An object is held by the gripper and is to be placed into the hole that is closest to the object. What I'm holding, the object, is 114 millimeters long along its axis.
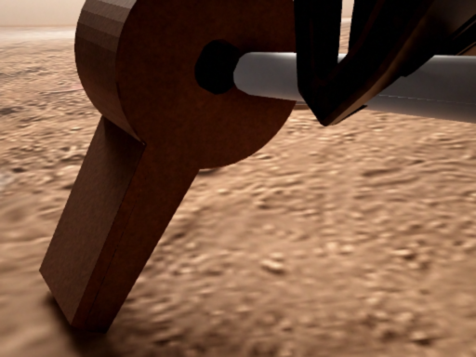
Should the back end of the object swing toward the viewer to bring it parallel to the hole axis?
No

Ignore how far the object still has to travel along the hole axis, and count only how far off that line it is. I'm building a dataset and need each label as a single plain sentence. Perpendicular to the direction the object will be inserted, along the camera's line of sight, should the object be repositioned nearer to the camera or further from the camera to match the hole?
It should be repositioned nearer to the camera.

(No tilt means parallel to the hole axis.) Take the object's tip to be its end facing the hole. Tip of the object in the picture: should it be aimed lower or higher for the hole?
higher
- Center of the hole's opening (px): (218,67)
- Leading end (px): (251,73)
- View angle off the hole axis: 29°
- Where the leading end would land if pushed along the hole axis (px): (249,73)
